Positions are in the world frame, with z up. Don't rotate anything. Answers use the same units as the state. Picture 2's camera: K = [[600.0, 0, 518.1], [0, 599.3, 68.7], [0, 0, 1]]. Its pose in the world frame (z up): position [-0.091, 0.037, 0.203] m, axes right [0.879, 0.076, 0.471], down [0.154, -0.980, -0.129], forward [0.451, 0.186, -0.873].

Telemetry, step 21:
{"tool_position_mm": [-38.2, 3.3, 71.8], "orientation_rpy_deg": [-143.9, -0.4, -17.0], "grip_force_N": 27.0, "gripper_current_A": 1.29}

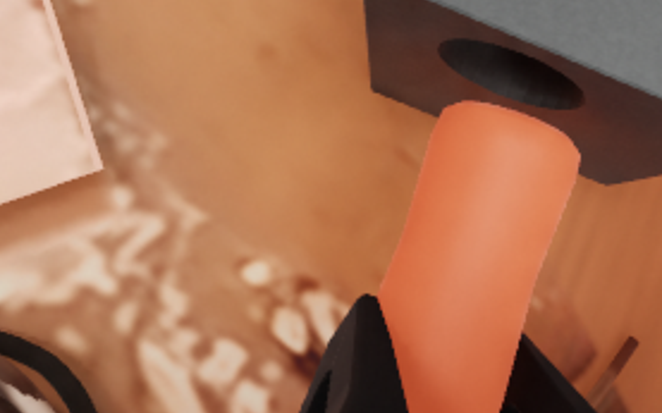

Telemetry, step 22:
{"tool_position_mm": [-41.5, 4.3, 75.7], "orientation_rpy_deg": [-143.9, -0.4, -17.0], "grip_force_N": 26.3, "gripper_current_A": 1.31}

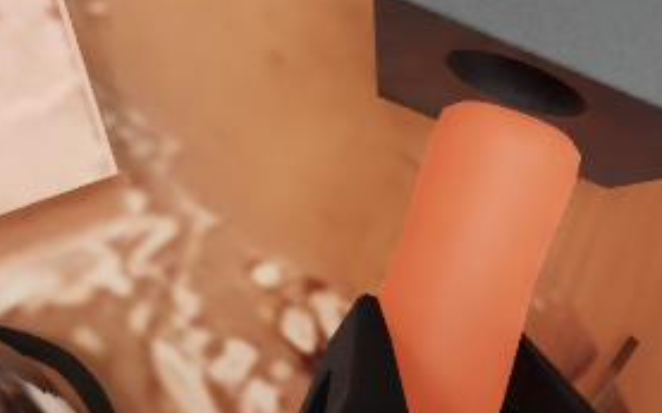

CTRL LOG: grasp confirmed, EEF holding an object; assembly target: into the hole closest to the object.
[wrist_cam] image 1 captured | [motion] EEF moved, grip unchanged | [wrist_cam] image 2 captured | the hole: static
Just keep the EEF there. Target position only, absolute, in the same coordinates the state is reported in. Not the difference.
[-41.5, 4.3, 75.7]
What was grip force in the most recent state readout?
26.3 N
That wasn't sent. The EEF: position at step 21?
[-38.2, 3.3, 71.8]
